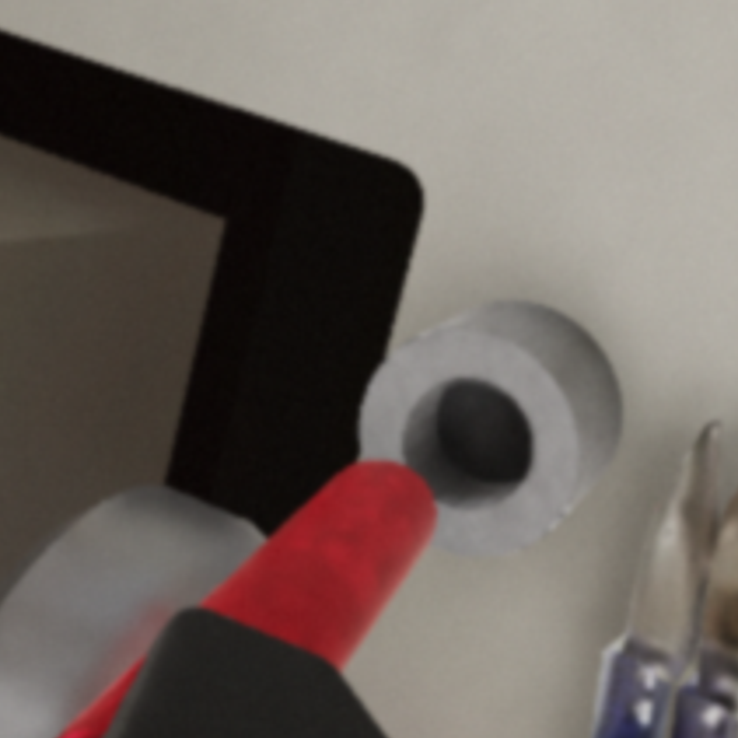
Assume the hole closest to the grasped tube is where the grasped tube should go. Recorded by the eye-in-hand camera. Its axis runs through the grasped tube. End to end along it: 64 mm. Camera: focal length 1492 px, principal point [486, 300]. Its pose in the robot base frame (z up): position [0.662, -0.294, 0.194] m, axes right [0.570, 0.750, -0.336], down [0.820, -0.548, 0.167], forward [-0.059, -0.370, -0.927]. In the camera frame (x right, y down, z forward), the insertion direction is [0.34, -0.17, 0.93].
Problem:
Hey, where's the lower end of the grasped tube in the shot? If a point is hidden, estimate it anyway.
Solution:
[379, 513]
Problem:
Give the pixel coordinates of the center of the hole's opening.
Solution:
[466, 444]
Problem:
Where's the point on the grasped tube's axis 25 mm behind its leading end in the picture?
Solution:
[293, 613]
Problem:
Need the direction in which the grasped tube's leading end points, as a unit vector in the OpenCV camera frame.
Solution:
[0.25, -0.24, 0.94]
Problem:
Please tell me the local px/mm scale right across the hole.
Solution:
7.3
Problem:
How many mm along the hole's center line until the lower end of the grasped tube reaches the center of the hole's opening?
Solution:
32 mm
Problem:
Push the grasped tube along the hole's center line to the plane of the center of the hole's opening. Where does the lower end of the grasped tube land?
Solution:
[479, 439]
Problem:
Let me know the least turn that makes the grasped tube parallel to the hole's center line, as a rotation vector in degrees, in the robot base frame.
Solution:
[2, -6, 0]
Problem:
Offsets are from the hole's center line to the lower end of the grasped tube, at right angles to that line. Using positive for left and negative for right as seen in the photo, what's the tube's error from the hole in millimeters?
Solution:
-2 mm
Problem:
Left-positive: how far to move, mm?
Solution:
2 mm
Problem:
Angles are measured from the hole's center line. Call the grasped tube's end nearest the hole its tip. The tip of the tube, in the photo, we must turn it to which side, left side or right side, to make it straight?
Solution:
right
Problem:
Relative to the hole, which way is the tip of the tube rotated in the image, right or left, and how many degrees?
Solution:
Left, 4.9 degrees
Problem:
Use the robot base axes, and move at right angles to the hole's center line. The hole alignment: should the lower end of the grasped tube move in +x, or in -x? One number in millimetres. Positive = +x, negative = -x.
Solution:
0
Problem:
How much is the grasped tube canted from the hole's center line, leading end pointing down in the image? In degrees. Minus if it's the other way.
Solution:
-4.0
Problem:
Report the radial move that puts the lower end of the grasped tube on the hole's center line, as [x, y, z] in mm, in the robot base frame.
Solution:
[-0.4, -1.9, 0.0]
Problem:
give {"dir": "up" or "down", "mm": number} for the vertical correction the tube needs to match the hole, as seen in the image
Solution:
{"dir": "down", "mm": 1}
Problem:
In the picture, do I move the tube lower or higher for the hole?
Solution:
Move it lower in the picture.
